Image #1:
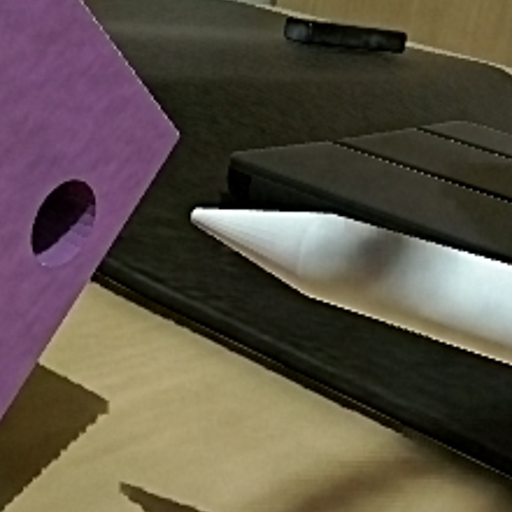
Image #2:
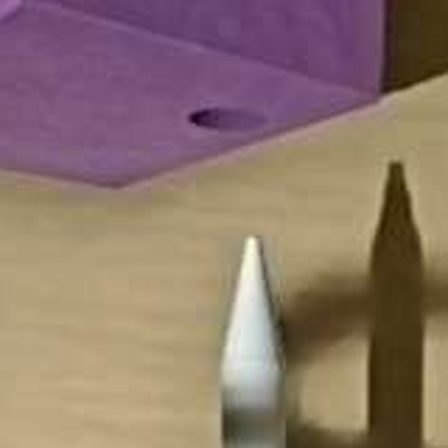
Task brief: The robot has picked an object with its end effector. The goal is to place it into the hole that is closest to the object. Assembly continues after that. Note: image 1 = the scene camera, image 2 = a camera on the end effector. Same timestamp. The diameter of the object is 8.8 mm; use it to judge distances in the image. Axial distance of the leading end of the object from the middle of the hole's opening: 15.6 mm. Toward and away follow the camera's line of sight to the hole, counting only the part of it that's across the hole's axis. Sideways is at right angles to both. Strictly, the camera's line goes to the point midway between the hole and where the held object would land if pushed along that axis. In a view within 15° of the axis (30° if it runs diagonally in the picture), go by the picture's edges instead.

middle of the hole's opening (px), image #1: (64, 223)
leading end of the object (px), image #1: (193, 215)
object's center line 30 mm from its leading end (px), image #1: (431, 289)
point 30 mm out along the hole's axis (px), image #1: (268, 312)
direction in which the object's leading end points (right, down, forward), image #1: [-0.83, -0.14, 0.54]
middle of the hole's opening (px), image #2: (228, 119)
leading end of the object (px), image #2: (253, 235)
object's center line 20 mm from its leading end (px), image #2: (253, 388)
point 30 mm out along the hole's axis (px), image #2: (226, 349)
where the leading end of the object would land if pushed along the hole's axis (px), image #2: (255, 108)
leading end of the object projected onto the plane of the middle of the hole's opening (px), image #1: (94, 175)
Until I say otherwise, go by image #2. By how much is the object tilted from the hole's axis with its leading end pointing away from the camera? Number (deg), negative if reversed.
+4
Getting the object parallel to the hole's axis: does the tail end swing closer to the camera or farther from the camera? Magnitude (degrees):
farther, 4°
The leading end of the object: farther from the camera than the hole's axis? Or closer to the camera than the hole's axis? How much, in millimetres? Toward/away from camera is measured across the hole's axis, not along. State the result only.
closer, 5.6 mm
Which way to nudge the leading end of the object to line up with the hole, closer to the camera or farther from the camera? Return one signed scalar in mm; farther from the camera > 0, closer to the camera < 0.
+5.6
